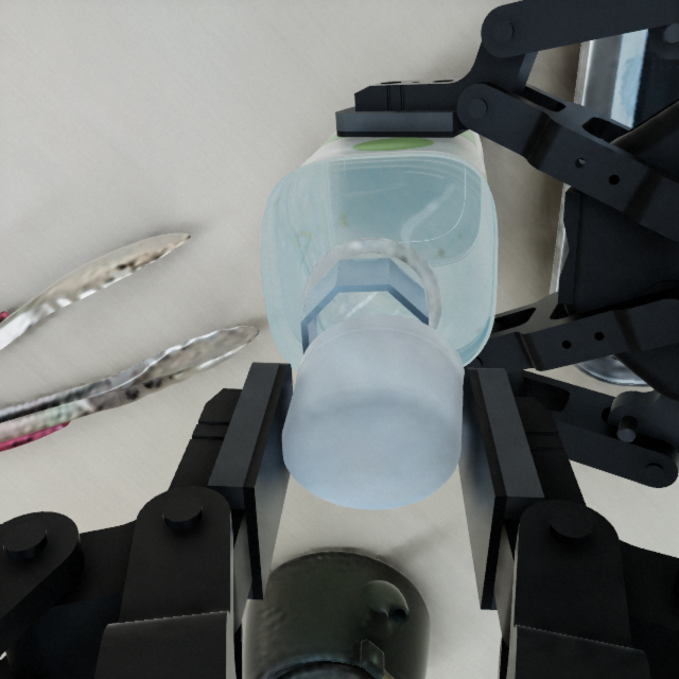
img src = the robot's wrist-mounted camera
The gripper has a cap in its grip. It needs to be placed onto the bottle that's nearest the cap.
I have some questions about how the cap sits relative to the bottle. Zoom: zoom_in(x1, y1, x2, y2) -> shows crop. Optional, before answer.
zoom_in(210, 220, 530, 540)
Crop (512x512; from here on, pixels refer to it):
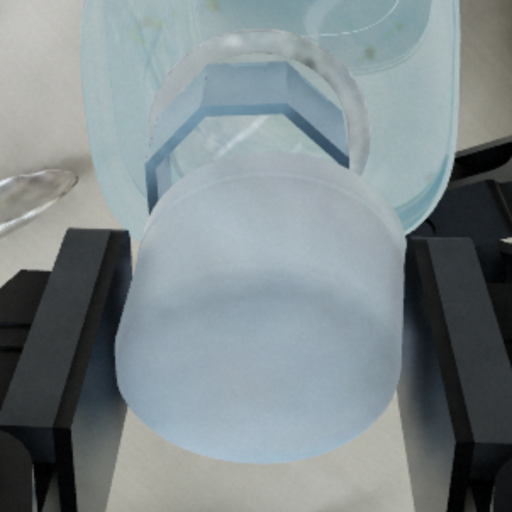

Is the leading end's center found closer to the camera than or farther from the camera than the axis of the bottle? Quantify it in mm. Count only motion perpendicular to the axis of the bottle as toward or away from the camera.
farther, 4 mm

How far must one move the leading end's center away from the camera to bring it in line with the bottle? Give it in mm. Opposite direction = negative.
-4

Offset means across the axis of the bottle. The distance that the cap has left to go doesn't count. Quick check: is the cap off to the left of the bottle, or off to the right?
It's off to the right.

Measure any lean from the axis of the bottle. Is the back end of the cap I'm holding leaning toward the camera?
No.

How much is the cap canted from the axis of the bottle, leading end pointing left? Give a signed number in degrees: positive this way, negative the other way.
0
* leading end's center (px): [272, 254]
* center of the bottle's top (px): [248, 199]
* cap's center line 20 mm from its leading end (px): [270, 379]
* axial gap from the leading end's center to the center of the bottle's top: 8 mm
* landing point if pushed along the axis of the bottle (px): [273, 225]
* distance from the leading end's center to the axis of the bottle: 5 mm
